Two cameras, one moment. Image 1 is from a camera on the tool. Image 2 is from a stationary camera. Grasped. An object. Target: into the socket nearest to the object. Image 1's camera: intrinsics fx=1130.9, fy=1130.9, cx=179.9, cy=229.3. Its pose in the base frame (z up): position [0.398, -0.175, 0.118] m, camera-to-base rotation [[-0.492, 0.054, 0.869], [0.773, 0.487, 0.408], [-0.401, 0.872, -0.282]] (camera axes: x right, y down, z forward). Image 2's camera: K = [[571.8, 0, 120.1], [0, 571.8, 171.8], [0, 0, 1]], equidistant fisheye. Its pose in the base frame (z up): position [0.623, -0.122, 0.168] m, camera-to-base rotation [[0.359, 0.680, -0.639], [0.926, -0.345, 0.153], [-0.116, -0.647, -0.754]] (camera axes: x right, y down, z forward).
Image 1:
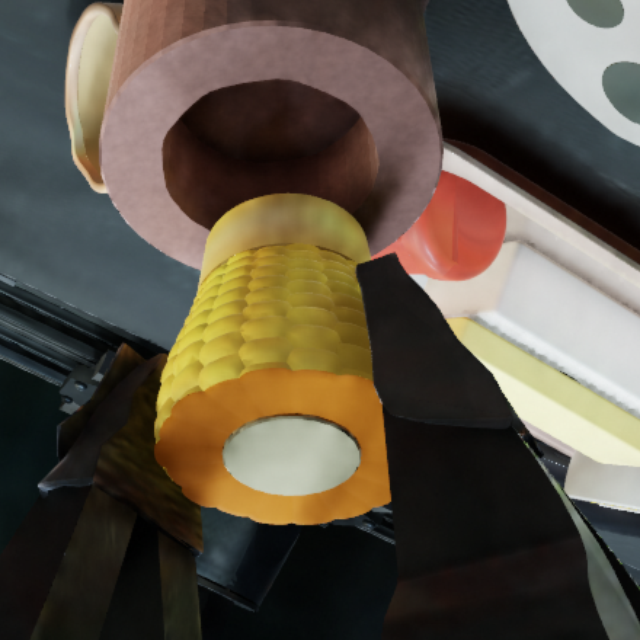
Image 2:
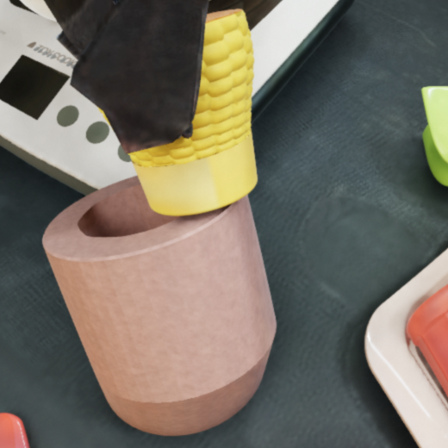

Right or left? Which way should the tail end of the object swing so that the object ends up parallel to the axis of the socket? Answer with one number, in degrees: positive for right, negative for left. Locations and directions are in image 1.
-1
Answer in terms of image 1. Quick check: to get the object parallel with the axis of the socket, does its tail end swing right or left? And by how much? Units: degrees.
Left, 1 degree
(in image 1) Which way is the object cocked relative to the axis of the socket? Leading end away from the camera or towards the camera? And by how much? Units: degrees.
0 degrees
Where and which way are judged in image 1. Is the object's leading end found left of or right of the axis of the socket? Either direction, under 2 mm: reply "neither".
Right
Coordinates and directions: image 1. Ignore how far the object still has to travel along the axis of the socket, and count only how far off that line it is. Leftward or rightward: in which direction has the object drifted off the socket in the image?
Rightward
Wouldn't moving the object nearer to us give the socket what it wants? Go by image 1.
Yes
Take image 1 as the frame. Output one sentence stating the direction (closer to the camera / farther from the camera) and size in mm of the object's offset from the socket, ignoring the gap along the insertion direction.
The object is 17 mm farther from the camera.
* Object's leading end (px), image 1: [286, 250]
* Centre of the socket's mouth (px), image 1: [268, 167]
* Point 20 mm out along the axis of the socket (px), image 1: [267, 261]
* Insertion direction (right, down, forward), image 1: [0.06, -0.70, 0.71]
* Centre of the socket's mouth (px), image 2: [141, 205]
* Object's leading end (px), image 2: [203, 192]
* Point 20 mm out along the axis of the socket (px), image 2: [117, 130]
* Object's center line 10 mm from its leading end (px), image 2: [193, 152]
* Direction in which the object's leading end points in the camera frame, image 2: [0.28, 0.92, 0.27]
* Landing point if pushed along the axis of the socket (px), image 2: [205, 197]
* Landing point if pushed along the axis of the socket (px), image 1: [286, 244]
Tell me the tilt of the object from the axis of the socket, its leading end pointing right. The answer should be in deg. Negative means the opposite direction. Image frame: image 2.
-1
